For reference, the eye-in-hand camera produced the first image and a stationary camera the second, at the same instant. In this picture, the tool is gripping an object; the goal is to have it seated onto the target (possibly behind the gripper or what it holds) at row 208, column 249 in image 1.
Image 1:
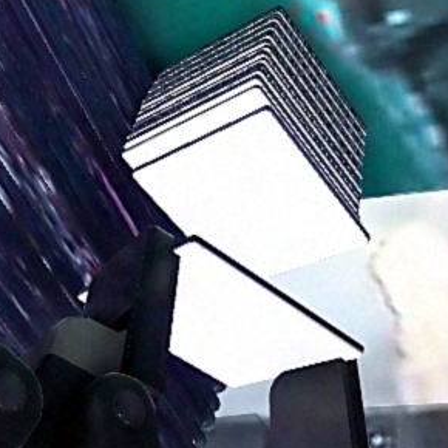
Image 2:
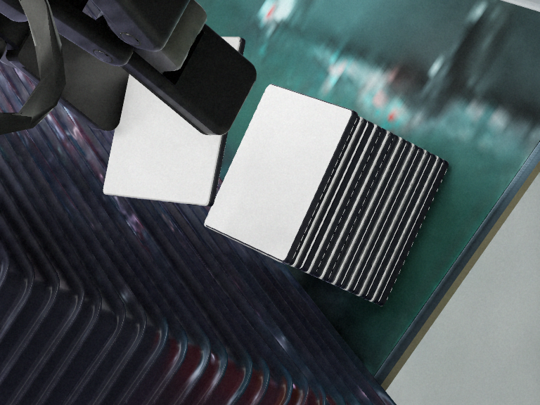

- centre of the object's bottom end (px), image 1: (218,316)
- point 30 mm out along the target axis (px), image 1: (222,297)
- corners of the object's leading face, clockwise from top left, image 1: (79,288), (195,232), (367,346), (234,379)
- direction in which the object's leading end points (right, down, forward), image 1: [0.22, -0.71, 0.66]
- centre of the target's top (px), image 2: (276,169)
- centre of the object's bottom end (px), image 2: (175,119)
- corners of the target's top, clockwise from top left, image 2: (268,81), (354,109), (283,263), (202,225)
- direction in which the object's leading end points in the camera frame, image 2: [0.75, 0.19, 0.64]
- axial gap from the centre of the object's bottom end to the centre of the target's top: 35.5 mm
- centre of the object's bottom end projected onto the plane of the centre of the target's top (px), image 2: (277,168)
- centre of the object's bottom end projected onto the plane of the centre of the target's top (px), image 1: (251,208)

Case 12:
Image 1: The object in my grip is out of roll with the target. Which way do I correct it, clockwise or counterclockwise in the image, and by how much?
Clockwise, by 10°.

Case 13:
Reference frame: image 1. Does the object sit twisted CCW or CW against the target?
It sits twisted 10° CCW.

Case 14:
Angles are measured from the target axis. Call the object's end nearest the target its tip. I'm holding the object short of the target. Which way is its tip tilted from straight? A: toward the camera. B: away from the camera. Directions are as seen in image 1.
A

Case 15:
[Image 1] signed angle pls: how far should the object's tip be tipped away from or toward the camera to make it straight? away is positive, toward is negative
+12°
